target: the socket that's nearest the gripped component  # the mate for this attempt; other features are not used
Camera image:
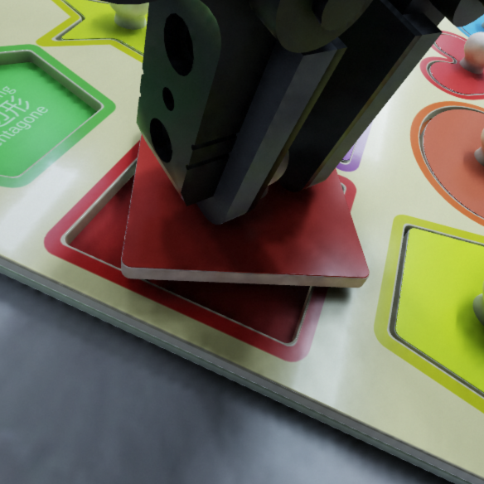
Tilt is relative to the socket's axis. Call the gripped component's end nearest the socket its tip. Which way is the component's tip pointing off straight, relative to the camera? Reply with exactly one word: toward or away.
toward

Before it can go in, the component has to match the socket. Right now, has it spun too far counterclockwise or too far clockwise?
counterclockwise

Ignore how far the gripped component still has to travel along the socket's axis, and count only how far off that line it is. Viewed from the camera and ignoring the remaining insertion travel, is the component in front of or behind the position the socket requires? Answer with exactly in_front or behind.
behind

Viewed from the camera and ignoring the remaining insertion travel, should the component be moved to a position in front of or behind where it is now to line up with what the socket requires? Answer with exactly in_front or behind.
in_front

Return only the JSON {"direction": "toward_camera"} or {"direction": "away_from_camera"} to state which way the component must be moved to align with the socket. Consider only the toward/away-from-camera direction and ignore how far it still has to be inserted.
{"direction": "toward_camera"}

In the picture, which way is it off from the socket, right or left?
right
